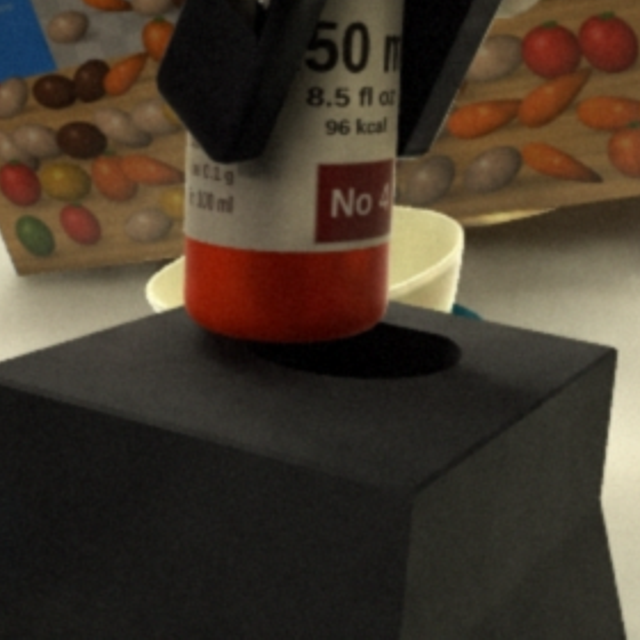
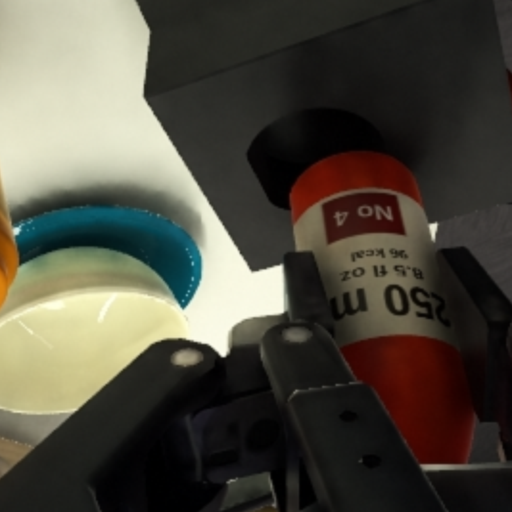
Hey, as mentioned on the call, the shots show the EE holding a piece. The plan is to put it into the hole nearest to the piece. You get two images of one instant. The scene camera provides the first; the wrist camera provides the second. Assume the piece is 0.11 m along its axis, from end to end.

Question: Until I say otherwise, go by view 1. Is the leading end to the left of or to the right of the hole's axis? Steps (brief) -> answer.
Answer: Leading end at [286, 322], hole at [353, 344]
Gap along the axis ≈ 3.1 mm
Pushed straight in, it lands at [284, 340]
Its miss has a component of 69.3 px to the left
Scale that way ≈ 6.17 px/mm
Offset = 69.3 / 6.17 = 11.2 mm
Answer: left
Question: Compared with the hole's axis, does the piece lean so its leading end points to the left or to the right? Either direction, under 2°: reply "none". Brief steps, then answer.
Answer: Leading end at [286, 322]
30 mm back along its center line: [291, 138]
If it were straight, that would be at [300, 139]
The difference has a component of 8.7 px to the left
At about 6.36 px/mm, that's 8.7 / 6.36 = 1.4 mm
Its tail end leans asin(1.4 / 30) = 3° that way, so its leading end points to the right
Answer: right
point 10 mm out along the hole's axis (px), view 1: [359, 285]
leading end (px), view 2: [350, 189]
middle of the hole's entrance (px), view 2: [315, 163]
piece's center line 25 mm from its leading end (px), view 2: [366, 268]
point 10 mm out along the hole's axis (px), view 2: [319, 191]
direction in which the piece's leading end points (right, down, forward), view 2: [-0.05, -0.72, 0.69]
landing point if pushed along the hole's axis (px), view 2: [349, 181]
